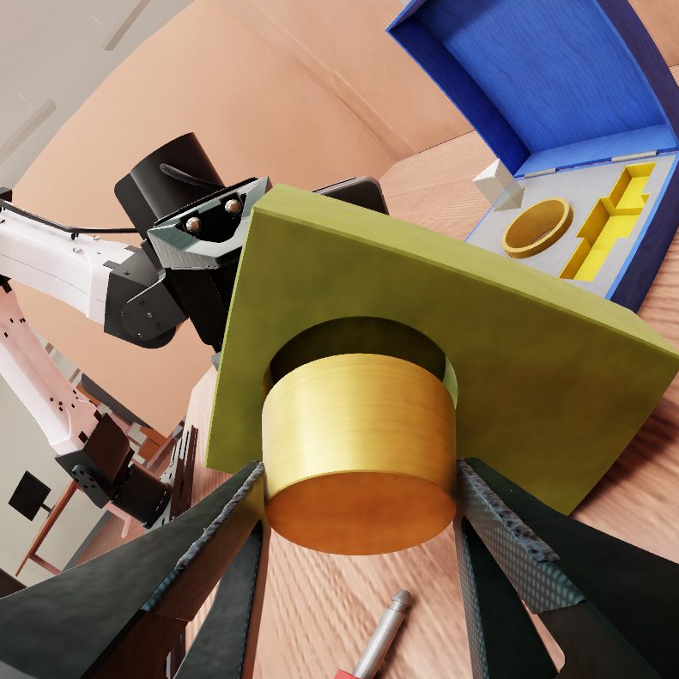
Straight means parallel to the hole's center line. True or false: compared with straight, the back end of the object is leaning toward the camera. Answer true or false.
false
